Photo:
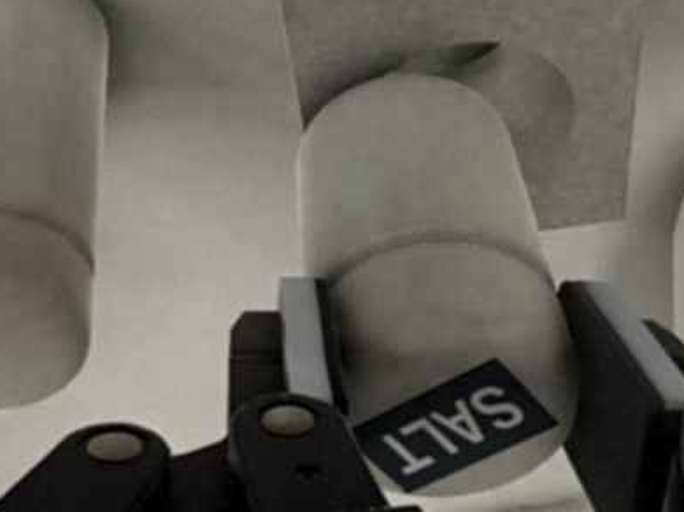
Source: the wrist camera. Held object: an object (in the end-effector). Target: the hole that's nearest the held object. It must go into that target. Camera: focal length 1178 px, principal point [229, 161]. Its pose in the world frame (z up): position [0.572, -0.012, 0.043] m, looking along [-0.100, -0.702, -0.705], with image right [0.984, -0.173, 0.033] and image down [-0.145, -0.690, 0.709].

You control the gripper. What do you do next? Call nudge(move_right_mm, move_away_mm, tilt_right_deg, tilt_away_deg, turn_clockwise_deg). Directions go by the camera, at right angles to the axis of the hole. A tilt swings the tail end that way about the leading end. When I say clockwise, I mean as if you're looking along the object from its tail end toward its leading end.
nudge(11.4, 0.4, 0, 8, 0)
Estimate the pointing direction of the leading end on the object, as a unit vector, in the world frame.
[0.02, -0.14, -0.99]
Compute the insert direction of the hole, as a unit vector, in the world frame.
[0.00, 0.00, -1.00]
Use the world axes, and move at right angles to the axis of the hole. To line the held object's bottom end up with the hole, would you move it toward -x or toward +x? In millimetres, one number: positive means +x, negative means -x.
11.3
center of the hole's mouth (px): [463, 127]
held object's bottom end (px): [401, 156]
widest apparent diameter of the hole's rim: 225 px
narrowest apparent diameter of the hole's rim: 155 px
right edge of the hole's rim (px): [574, 103]
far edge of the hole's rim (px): [477, 199]
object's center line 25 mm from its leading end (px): [418, 252]
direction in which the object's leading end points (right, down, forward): [0.01, -0.61, 0.79]
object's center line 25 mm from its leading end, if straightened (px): [423, 267]
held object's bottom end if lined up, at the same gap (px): [467, 143]
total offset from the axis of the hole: 11.4 mm
